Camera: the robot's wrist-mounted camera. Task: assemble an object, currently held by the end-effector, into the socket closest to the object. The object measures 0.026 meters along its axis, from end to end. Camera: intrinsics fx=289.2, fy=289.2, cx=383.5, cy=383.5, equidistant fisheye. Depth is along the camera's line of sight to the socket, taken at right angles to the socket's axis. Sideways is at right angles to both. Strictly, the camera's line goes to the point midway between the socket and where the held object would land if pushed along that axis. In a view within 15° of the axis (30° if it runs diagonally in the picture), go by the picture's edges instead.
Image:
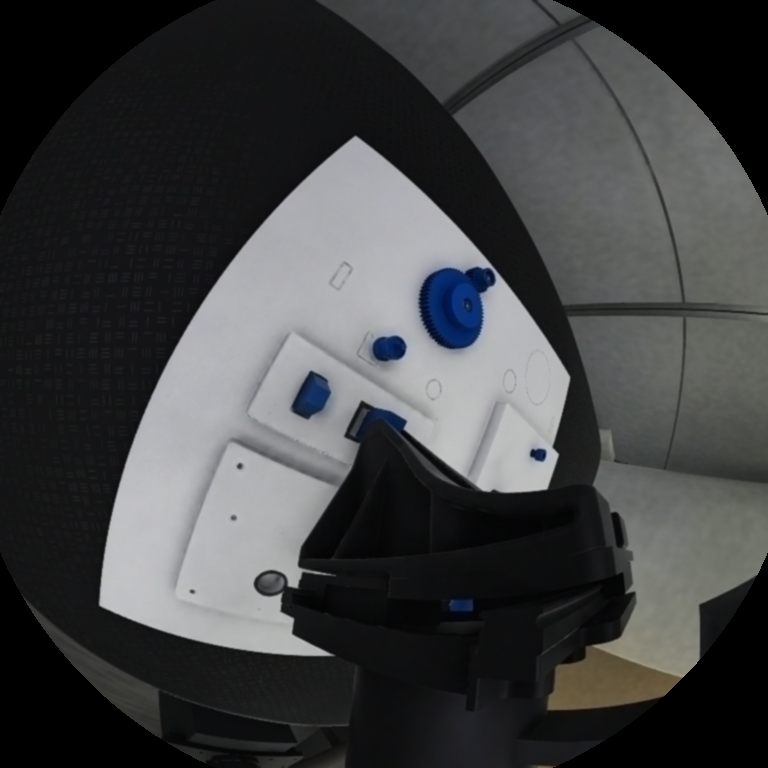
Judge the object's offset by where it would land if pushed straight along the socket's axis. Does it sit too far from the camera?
Yes.

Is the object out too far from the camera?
Yes
